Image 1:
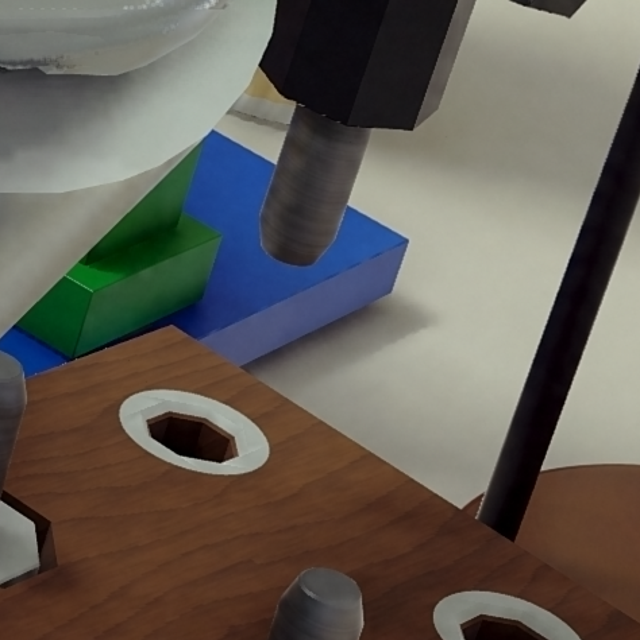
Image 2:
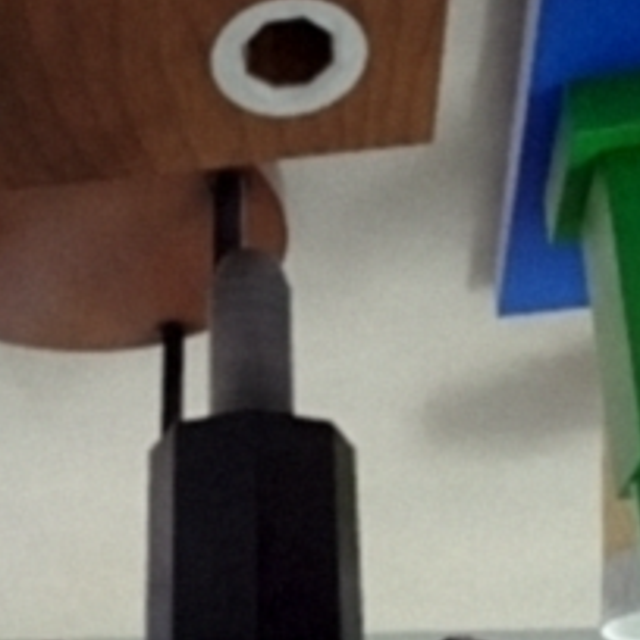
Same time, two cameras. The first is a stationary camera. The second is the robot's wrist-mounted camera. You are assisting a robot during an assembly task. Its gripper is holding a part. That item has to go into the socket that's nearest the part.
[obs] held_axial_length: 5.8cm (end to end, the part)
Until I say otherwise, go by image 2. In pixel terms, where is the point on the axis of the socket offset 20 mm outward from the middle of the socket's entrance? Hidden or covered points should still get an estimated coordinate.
(292, 191)
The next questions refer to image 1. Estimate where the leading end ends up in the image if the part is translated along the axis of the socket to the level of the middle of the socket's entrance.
(222, 454)
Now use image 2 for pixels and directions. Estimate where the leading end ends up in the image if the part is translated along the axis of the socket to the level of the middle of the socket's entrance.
(246, 61)
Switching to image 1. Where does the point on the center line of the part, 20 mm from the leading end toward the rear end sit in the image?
(335, 114)
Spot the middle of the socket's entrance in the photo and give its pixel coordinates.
(194, 431)
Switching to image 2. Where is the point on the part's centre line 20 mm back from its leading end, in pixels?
(251, 414)
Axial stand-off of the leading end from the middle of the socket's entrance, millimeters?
30.2 mm
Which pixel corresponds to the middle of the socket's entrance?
(288, 60)
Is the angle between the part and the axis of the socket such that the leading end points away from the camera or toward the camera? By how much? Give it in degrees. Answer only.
1 degree toward
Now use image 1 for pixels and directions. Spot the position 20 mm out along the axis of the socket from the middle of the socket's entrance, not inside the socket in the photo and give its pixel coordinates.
(237, 299)
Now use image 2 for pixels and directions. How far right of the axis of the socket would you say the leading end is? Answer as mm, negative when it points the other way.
-5.5
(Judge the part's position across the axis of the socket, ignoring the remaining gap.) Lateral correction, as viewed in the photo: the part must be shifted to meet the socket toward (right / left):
Right
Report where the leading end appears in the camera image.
(249, 262)
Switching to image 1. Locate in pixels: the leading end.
(288, 253)
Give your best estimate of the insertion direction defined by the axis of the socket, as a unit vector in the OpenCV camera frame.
[-0.27, 0.84, 0.46]
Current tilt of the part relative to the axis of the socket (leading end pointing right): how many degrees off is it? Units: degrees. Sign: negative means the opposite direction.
-1
